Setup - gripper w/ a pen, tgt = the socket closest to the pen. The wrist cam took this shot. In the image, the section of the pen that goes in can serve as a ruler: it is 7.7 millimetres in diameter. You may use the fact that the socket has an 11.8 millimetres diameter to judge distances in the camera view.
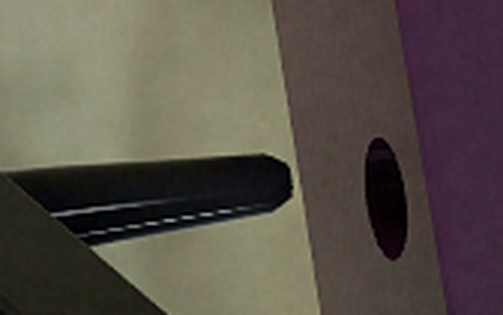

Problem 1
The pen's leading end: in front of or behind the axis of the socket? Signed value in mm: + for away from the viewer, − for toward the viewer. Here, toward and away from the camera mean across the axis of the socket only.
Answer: 4
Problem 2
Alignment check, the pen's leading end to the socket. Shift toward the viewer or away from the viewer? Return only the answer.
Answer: Toward
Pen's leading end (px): x=287, y=180
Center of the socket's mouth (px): x=385, y=199
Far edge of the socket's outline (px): x=365, y=201
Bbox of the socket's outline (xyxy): [364, 137, 407, 261]
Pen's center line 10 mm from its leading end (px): x=186, y=193
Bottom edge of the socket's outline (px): x=393, y=261
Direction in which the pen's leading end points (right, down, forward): [0.96, -0.11, 0.27]
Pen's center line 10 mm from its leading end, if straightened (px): x=186, y=193
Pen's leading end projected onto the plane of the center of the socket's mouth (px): x=368, y=170
